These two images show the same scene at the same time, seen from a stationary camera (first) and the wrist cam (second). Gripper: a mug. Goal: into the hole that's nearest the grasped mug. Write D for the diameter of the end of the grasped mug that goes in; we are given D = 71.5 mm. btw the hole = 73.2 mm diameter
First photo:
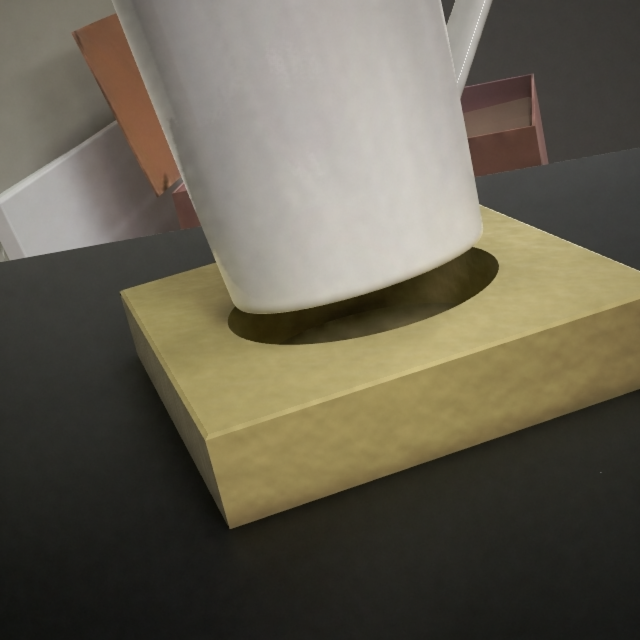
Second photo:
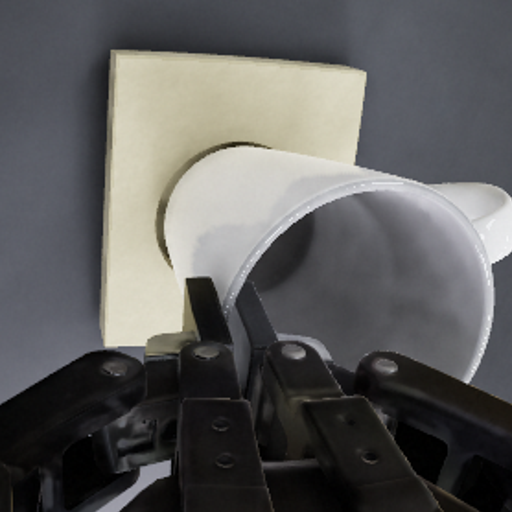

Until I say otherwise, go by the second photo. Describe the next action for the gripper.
Tilt the mug's back end 2° right and 7° down in the image, pivoting on its leading end. Shift the mug 1 mm left and 1 mm down in the image. Then guide it straight in.
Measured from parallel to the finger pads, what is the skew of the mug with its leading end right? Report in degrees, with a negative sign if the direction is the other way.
-4
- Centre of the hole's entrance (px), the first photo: (361, 290)
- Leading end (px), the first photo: (359, 269)
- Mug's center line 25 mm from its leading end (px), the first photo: (331, 179)
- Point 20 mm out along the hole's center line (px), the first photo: (345, 218)
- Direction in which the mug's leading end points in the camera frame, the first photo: [0.29, 0.93, 0.22]
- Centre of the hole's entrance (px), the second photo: (235, 220)
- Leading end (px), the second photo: (240, 223)
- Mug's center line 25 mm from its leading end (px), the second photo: (256, 237)
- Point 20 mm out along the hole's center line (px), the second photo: (248, 236)
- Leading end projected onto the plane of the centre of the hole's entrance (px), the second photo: (237, 218)
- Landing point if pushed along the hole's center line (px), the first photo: (363, 288)
